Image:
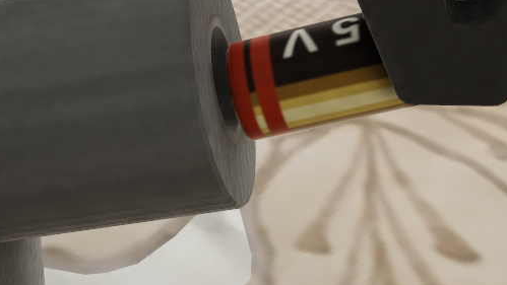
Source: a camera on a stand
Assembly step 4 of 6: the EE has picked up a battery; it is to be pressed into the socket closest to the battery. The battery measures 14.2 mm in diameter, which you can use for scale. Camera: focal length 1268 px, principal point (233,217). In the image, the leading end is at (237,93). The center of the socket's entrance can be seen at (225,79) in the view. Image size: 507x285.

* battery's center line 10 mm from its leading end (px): (306,77)
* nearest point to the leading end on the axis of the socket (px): (235,78)

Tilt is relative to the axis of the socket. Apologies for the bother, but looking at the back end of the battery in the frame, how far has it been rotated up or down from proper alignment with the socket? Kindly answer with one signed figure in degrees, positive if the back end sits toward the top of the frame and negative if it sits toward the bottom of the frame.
+3.5°
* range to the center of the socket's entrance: 18.1 cm
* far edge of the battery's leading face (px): (246,91)
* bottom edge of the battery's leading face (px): (248,142)
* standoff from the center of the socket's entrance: 1 mm
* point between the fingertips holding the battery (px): (435,63)
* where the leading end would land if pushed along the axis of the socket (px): (227,94)
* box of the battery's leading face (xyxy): [222, 44, 251, 141]
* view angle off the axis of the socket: 78.2 deg
